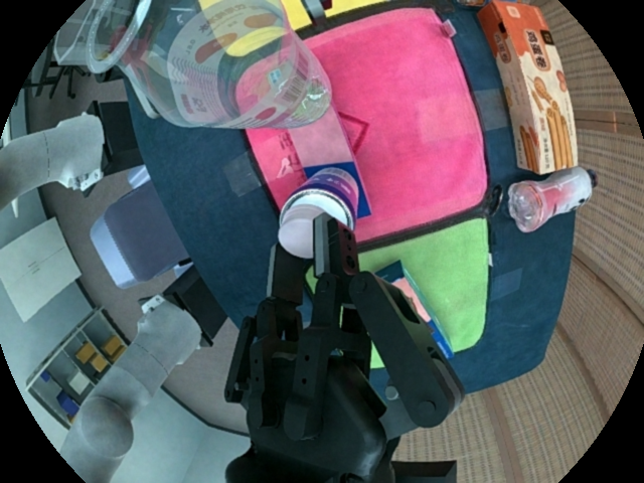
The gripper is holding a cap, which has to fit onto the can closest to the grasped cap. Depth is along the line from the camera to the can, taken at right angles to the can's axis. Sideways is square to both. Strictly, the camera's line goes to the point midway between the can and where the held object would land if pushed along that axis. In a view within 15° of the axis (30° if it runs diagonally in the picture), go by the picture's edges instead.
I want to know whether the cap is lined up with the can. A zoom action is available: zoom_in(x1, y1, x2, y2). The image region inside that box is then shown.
zoom_in(240, 170, 370, 300)
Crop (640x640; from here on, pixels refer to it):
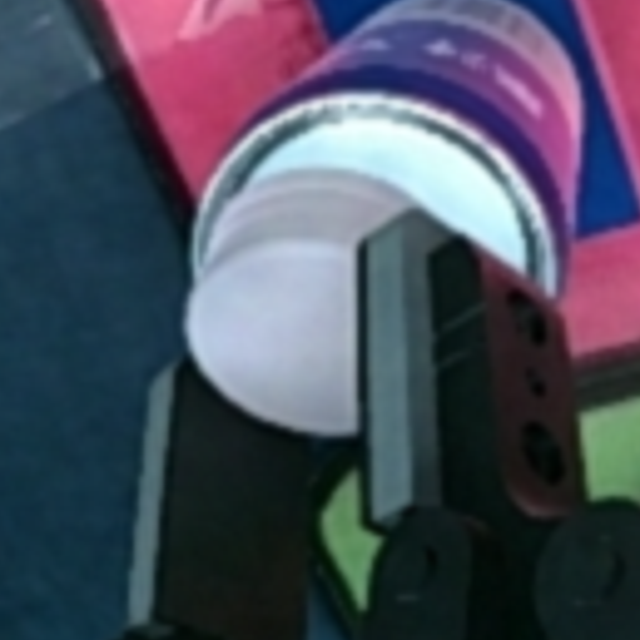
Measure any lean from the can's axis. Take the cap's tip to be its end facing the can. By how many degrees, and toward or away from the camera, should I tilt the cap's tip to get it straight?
16 degrees, away from the camera.
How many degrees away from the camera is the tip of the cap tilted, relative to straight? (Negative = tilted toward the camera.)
-16°
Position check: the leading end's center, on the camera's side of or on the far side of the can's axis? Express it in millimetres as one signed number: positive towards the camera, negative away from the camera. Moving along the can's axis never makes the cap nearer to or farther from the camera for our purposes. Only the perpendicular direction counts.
2.7
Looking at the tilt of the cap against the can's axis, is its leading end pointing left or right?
left
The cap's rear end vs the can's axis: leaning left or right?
right
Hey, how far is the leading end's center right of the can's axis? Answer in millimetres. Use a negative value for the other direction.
-4.6
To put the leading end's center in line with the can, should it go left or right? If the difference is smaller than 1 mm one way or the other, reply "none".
right
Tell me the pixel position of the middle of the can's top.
(372, 270)
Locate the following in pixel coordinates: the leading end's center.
(333, 268)
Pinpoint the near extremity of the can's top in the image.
(447, 139)
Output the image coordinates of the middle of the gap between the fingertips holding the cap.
(331, 366)
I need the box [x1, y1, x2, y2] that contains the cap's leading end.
[211, 165, 460, 358]
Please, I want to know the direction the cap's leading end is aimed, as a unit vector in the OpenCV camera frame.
[0.11, -0.70, 0.70]
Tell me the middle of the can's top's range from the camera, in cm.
15.9 cm
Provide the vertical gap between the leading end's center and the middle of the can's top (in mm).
11.2 mm
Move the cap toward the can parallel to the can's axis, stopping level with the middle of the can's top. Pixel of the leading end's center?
(351, 239)
